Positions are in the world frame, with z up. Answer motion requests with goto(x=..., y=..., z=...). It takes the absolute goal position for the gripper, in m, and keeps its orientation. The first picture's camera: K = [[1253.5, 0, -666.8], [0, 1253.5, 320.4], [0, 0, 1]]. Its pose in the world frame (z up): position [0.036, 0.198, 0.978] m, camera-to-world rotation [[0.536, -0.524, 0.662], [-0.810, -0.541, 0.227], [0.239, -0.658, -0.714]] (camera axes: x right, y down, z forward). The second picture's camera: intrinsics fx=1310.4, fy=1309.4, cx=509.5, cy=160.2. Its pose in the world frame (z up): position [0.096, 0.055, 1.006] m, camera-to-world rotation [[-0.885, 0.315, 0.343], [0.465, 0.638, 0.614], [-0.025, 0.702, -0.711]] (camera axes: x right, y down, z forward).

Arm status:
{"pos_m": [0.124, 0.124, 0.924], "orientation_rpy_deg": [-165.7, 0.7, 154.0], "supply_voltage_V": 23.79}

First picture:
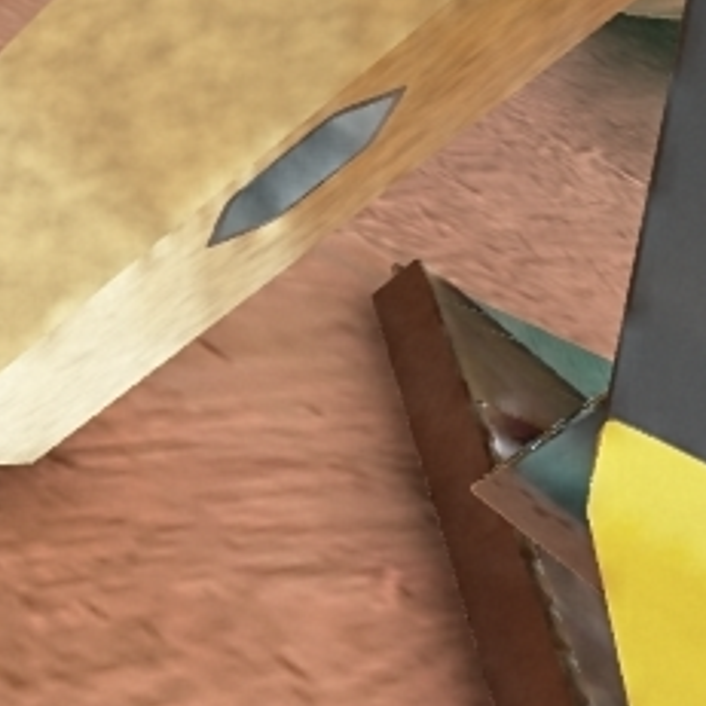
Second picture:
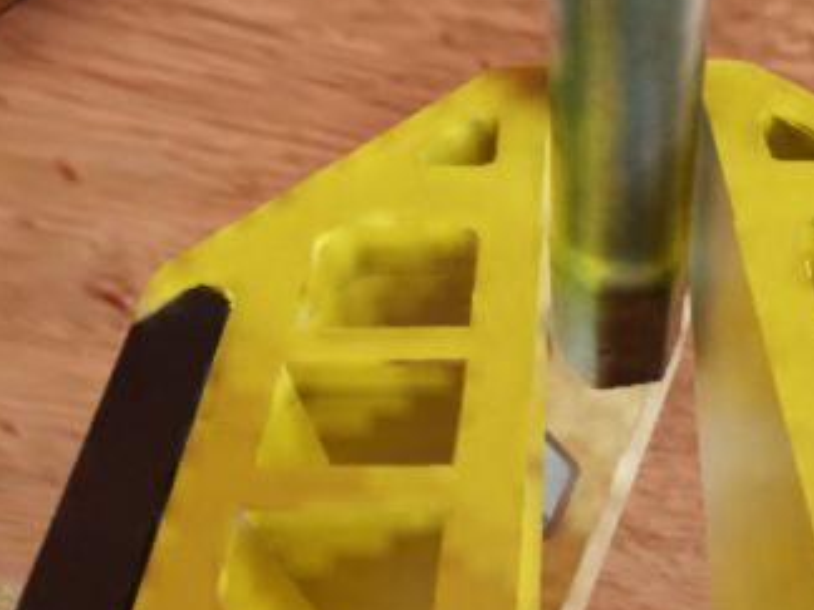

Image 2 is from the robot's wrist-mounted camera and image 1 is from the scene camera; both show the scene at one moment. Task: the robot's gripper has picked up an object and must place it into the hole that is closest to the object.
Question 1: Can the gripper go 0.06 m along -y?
goto(x=0.124, y=0.064, z=0.924)
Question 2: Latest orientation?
[-165.7, 0.7, 154.0]
